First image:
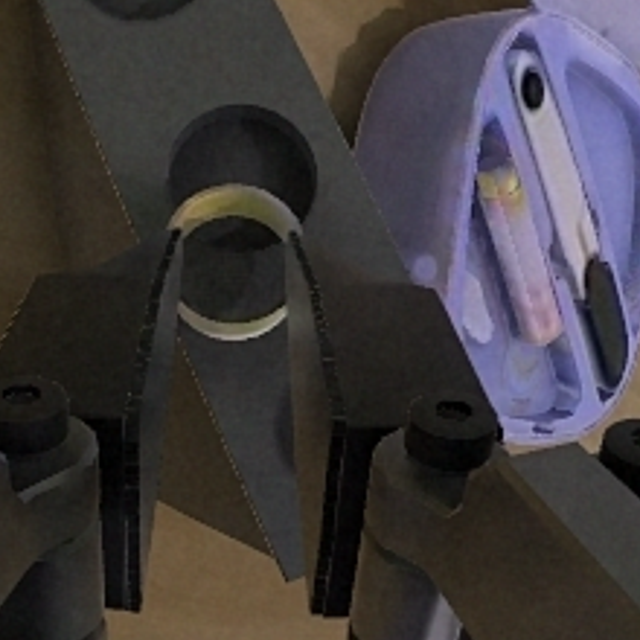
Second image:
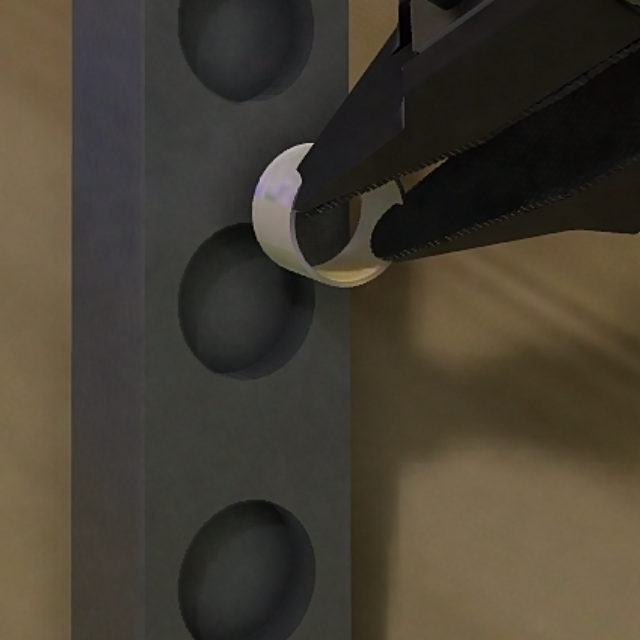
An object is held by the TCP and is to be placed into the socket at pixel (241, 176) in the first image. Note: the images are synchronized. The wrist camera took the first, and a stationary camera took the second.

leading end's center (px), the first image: x=232, y=273
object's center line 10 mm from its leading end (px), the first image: x=234, y=254
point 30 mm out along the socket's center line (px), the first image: x=249, y=111
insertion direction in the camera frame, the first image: [0.01, 0.30, 0.95]
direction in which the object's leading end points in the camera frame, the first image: [0.01, 0.39, 0.92]
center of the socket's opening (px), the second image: x=248, y=301
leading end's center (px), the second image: x=310, y=207
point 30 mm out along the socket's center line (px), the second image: x=365, y=328
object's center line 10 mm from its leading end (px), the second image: x=346, y=218
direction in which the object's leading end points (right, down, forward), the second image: [-0.35, -0.08, 0.93]
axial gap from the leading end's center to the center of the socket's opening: 5 mm
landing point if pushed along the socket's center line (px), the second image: x=292, y=206
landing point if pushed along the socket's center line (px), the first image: x=231, y=279
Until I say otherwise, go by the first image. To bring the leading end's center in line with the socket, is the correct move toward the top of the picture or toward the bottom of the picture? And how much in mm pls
up, 16 mm
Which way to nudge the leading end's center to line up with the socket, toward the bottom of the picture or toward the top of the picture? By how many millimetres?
up, 16 mm
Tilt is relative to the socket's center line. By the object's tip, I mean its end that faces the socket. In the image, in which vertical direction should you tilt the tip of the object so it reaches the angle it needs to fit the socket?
Up
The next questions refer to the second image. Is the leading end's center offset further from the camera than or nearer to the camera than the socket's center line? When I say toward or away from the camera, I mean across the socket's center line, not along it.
further
